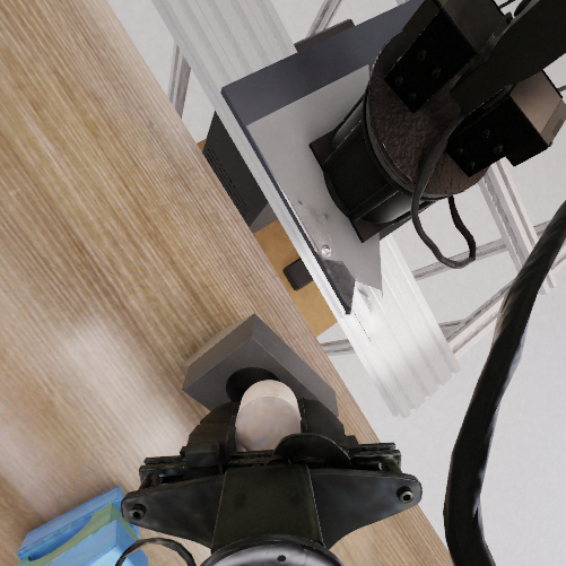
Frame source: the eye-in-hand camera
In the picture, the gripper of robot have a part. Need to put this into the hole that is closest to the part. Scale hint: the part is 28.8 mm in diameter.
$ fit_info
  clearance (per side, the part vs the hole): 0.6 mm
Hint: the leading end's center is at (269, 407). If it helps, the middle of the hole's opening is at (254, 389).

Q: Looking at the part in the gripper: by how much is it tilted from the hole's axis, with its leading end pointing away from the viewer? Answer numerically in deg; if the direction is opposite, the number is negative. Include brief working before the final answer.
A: If it were straight, the part would be seen about 44° from end-on
It's seen about 17° from end-on
Its back end leans 44 - 17 = 27° toward the viewer, so its leading end points away from the viewer
Answer: 27
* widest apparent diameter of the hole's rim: 57 px
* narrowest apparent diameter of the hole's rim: 42 px
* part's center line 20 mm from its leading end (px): (268, 420)
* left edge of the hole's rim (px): (225, 387)
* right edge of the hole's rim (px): (282, 391)
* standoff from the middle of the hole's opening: 11.4 mm
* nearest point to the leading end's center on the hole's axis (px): (252, 404)
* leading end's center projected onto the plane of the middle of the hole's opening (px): (269, 392)
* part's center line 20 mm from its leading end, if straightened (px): (268, 437)
